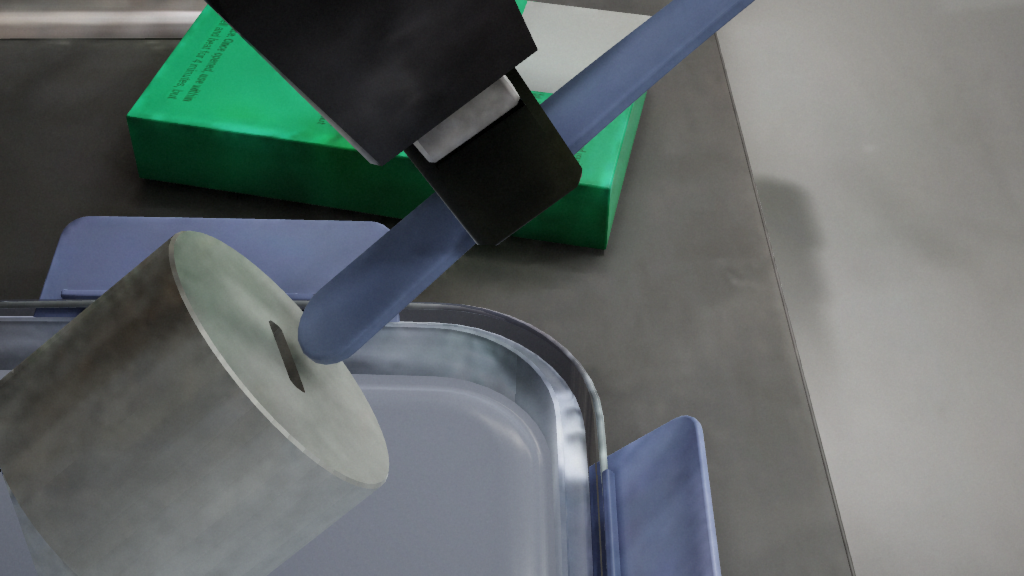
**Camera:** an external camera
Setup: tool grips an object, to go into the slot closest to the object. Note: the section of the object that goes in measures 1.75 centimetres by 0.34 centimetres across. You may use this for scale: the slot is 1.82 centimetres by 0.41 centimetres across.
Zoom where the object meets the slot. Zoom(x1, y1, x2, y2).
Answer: zoom(200, 170, 480, 450)
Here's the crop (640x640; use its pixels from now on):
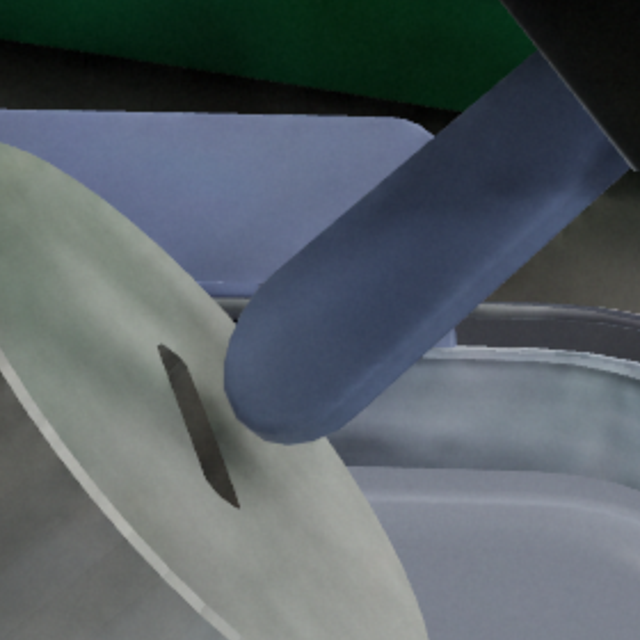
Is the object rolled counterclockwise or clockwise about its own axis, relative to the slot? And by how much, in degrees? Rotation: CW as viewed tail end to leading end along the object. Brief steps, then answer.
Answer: Across its leading end, its midline runs from (225, 402) to (246, 420)
Matched to the slot, that would run from (225, 403) to (246, 419)
So it's rolled about 1° clockwise
=> 1 degree clockwise
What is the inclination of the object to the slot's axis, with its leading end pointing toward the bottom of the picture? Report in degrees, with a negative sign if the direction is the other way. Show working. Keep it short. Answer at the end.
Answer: Leading end at (236, 411)
30 mm back along its center line: (534, 159)
If it were straight, that would be at (538, 168)
The difference has a component of 8.8 px toward the top of the picture
At about 13.28 px/mm, that's 8.8 / 13.28 = 0.7 mm
Its tail end leans asin(0.7 / 30) = 1° that way, so its leading end points toward the bottom of the picture
=> 1
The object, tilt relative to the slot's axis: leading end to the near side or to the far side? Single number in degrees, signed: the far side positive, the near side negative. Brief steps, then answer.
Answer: Leading end at (236, 411)
30 mm back along its center line: (534, 159)
If it were straight, that would be at (538, 168)
The difference has a component of 3.3 px to the far side
At about 2.04 px/mm, that's 3.3 / 2.04 = 1.6 mm
Its tail end leans asin(1.6 / 30) = 3° that way, so its leading end points to the near side
=> -3
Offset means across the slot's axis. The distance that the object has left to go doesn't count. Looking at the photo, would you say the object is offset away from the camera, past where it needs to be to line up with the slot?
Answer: Yes
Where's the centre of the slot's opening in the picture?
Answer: (197, 423)
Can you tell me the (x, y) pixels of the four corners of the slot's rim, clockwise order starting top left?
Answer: (152, 336), (186, 362), (243, 513), (208, 488)
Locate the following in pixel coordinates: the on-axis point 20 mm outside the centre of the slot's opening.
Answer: (397, 261)
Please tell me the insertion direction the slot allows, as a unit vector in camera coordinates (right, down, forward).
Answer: [-0.78, 0.62, 0.13]
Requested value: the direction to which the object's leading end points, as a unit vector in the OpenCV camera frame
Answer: [-0.76, 0.64, 0.08]
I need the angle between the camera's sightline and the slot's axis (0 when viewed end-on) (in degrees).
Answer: 73
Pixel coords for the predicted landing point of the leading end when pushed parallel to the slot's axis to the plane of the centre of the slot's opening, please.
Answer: (210, 432)
